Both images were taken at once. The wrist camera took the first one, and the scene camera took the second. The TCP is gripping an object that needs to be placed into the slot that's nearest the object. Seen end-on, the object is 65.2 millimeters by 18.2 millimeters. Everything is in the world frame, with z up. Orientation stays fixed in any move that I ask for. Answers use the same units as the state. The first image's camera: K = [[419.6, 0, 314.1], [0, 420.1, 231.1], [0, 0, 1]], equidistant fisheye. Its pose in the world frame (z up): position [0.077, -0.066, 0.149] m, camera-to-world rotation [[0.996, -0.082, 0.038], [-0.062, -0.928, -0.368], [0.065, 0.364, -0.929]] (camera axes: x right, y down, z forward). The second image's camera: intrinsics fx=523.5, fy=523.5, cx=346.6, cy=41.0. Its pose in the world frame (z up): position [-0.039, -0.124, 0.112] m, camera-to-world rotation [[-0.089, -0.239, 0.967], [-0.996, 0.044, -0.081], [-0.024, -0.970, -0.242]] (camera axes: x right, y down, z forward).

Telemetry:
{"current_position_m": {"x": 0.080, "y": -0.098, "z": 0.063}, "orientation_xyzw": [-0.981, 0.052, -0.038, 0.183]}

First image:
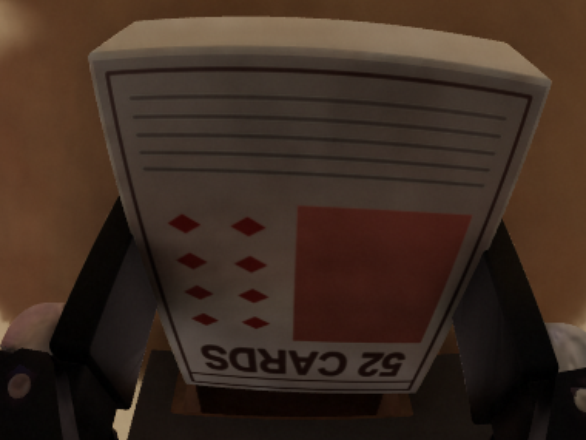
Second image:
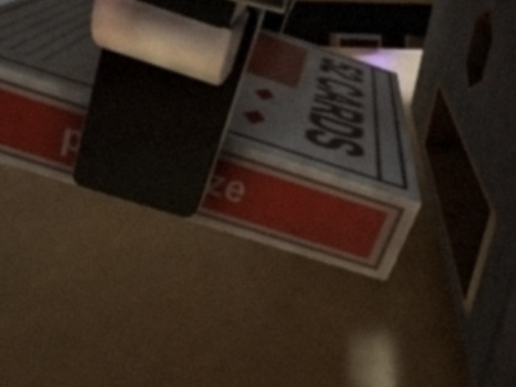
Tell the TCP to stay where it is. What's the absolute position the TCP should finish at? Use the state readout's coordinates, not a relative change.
{"x": 0.080, "y": -0.098, "z": 0.063}
